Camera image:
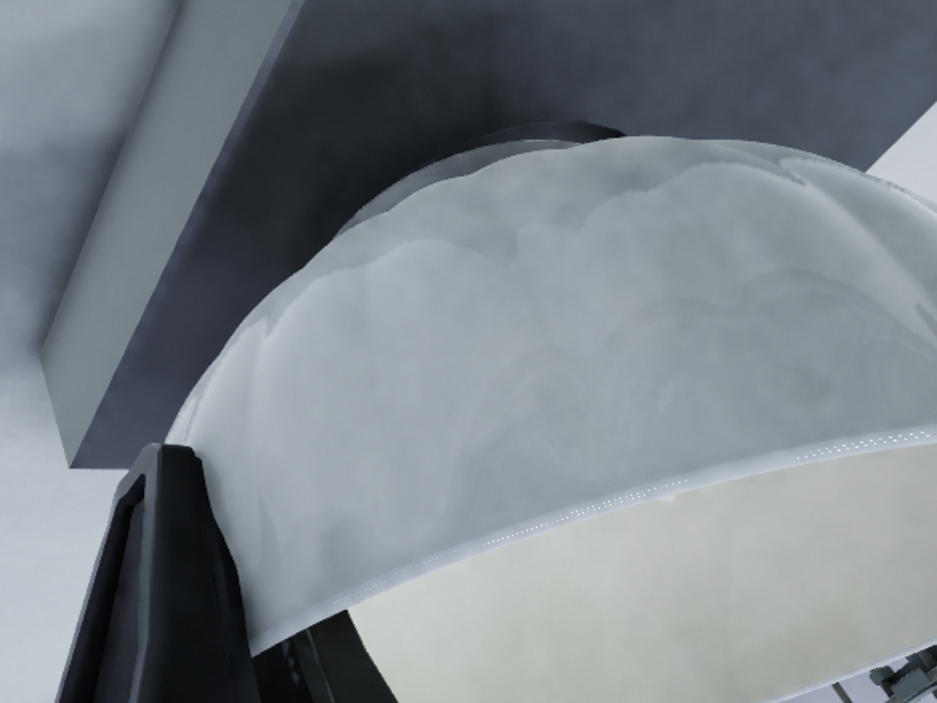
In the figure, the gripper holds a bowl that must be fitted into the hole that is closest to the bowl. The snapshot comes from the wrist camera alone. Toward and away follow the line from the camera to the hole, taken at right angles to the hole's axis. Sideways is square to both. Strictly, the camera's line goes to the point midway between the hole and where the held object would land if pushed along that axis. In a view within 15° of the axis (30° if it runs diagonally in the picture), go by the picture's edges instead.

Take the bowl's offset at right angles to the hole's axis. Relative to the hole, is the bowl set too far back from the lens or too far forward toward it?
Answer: Too far forward toward the lens, 16 mm.

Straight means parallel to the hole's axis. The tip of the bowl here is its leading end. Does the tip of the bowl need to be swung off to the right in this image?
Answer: No.
